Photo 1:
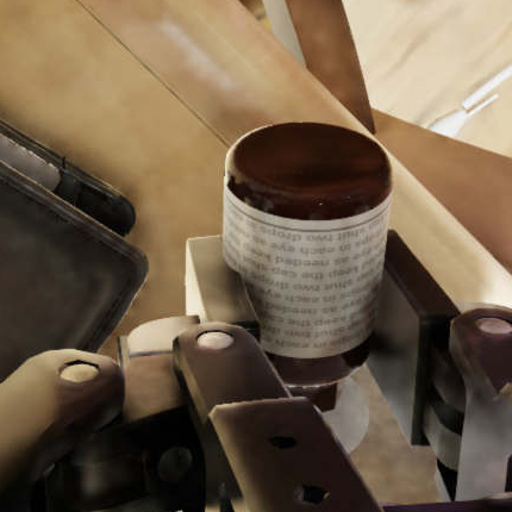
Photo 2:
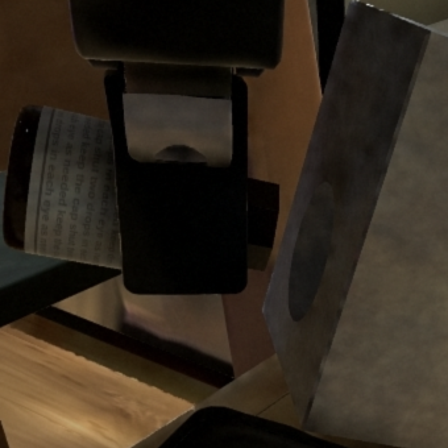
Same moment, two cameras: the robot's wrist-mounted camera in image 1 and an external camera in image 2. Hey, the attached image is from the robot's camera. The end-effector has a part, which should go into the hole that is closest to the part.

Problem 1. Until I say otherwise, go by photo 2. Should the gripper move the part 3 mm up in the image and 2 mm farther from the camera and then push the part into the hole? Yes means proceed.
No. That move goes the wrong way. Tilt the part's back end 3 deg up in the image, pivoting on its leading end. Move the part 3 mm down in the image and 2 mm farther from the camera. Then push it straight in.
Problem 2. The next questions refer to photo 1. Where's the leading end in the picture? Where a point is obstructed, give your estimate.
(293, 383)
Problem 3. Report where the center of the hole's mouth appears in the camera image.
(291, 406)
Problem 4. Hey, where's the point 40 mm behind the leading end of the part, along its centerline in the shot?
(306, 193)
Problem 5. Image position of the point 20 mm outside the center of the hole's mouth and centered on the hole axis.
(297, 327)
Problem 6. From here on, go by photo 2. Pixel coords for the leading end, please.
(269, 227)
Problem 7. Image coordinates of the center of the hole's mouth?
(309, 252)
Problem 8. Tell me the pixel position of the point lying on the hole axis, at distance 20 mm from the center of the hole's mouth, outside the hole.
(212, 227)
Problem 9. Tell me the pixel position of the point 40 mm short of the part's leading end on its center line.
(53, 183)
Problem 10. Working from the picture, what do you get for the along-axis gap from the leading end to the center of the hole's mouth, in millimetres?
9 mm
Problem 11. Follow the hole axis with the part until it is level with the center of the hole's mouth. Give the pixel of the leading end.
(314, 238)
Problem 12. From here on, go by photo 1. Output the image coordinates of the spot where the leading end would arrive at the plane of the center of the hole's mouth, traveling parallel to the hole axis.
(291, 420)
